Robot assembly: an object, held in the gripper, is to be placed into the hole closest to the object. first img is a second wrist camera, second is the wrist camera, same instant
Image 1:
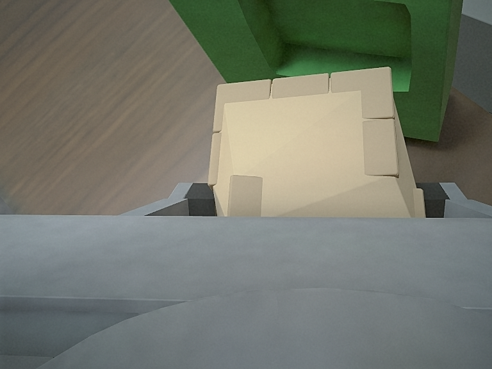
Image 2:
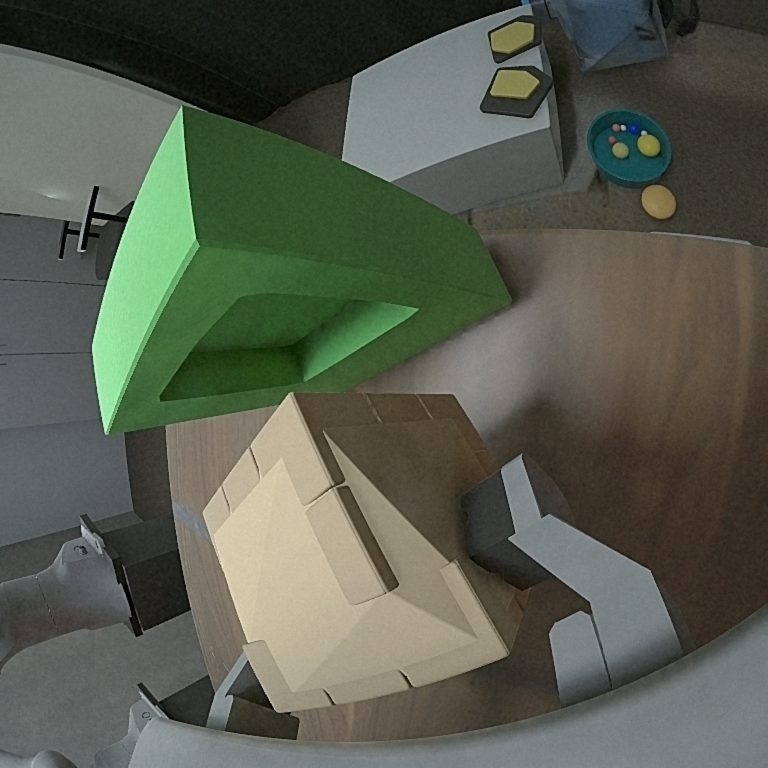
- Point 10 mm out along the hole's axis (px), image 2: (294, 388)
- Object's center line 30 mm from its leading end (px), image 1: (311, 197)
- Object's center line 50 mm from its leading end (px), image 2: (416, 628)
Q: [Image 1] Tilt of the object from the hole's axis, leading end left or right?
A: Left
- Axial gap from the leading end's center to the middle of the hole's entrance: 29.5 mm
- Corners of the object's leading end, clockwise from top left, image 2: (289, 389), (453, 392), (345, 484), (201, 511)
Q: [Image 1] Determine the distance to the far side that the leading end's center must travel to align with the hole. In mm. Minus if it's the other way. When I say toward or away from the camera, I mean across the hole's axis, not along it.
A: -1.4
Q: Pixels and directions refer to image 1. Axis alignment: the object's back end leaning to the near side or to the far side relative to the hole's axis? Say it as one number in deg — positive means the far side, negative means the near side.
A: -12
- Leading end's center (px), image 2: (326, 454)
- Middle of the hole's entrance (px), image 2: (284, 354)
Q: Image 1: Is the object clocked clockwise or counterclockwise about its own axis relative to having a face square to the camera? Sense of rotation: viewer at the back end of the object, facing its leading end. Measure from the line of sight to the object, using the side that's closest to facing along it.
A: Counterclockwise
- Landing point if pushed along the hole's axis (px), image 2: (292, 351)
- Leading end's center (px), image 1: (311, 121)
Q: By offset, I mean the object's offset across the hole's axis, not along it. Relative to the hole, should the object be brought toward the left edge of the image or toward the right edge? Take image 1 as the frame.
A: It should be brought toward the left edge.
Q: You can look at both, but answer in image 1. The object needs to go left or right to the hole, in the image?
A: Left
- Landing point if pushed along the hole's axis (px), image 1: (333, 48)
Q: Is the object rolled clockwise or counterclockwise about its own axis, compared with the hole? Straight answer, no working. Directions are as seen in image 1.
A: Clockwise
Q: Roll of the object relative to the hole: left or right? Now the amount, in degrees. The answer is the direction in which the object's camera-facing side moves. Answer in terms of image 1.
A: Right, 2 deg
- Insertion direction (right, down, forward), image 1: [0.29, -0.93, 0.21]
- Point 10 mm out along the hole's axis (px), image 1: (321, 69)
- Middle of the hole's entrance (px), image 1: (328, 45)
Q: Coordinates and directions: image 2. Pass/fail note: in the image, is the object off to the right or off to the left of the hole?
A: Off to the right
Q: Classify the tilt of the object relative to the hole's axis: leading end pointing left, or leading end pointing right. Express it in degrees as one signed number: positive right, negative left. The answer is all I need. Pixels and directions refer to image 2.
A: -5
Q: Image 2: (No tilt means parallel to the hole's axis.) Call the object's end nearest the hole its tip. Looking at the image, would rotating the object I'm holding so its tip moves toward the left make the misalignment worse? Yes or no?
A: Yes
